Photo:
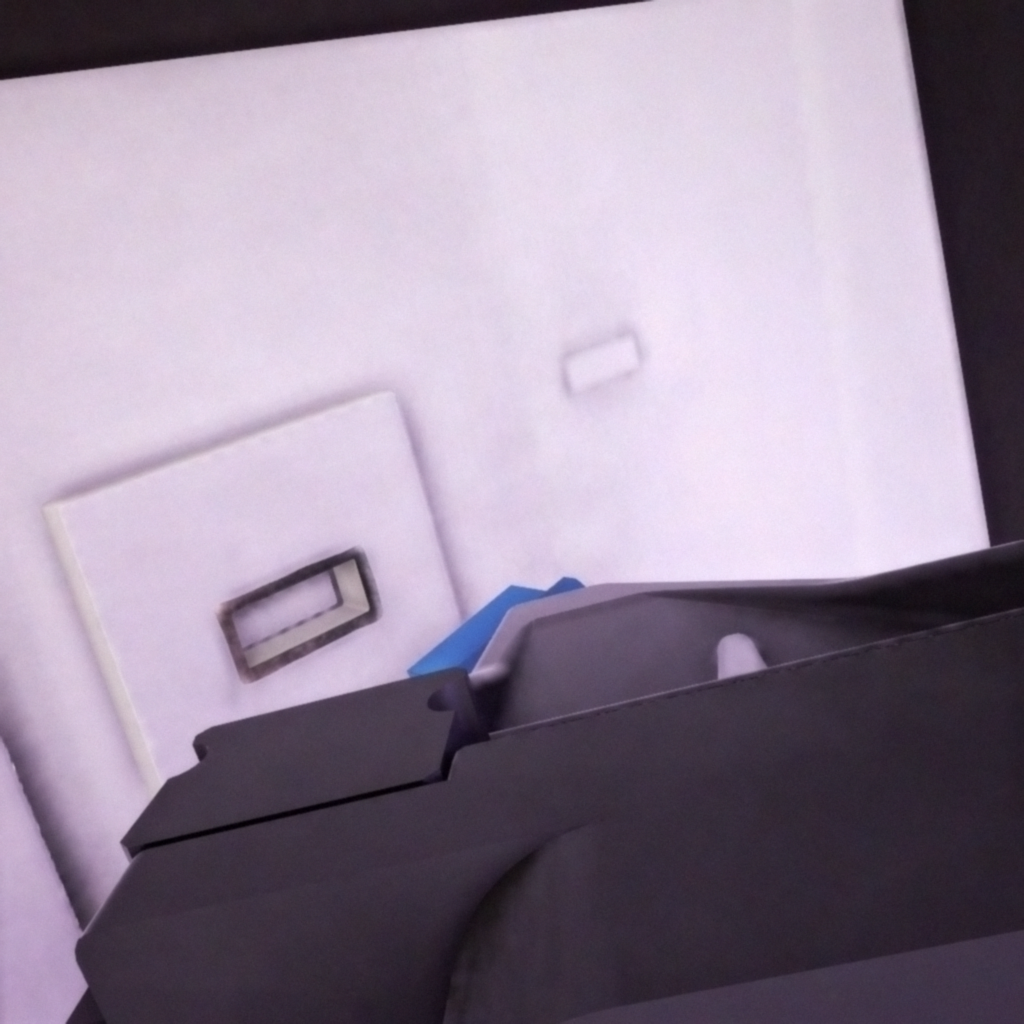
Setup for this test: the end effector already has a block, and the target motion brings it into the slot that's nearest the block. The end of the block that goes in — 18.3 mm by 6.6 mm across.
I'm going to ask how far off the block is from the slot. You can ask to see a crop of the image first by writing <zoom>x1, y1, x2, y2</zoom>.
<zoom>120, 420, 540, 840</zoom>
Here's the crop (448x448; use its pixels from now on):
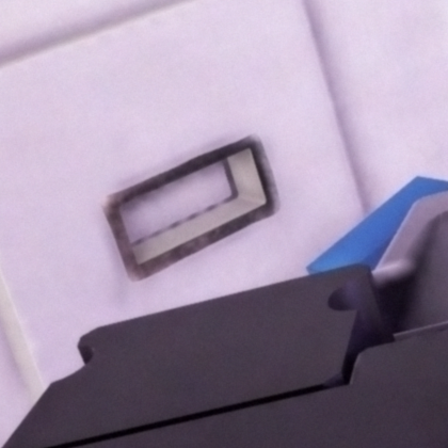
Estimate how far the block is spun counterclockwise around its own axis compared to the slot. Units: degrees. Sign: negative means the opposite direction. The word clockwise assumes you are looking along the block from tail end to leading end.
11
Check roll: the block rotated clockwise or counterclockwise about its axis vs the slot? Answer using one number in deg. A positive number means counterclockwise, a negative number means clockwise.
11
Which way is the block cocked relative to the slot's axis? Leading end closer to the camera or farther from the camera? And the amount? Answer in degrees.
closer, 1°
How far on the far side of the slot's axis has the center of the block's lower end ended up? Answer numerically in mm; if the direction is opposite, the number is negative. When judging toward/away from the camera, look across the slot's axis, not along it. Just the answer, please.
9.5
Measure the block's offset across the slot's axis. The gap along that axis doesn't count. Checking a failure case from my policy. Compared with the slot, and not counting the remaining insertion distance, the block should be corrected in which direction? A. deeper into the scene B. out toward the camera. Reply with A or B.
B
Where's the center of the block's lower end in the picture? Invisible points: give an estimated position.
(374, 242)
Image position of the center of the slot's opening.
(197, 204)
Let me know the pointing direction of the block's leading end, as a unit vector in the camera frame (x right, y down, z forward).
[-0.61, -0.05, 0.79]
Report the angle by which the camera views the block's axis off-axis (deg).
37°
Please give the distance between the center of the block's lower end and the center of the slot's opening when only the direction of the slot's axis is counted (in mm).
26.9 mm
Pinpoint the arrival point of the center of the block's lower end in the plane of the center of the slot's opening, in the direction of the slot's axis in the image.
(259, 215)
